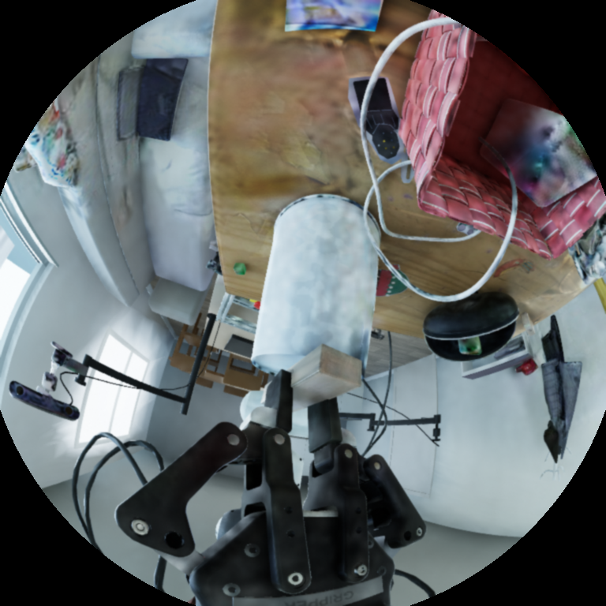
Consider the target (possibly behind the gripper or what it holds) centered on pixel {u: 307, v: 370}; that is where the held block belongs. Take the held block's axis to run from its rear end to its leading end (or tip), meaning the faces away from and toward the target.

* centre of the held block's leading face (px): (305, 375)
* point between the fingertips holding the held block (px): (300, 388)
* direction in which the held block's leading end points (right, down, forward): [0.16, -0.71, 0.68]
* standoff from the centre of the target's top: 9.5 mm
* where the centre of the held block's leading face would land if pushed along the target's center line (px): (307, 361)
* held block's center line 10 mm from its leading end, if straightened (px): (302, 391)
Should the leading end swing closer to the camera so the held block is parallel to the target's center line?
yes
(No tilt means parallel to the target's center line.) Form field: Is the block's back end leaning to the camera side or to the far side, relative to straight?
The back end leans 12° to the camera side.
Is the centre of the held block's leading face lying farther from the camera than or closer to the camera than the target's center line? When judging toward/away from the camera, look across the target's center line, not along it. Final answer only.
closer
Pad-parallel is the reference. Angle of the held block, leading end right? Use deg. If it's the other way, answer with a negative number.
0
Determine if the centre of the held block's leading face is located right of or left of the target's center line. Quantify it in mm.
left, 1.1 mm
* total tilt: 12°
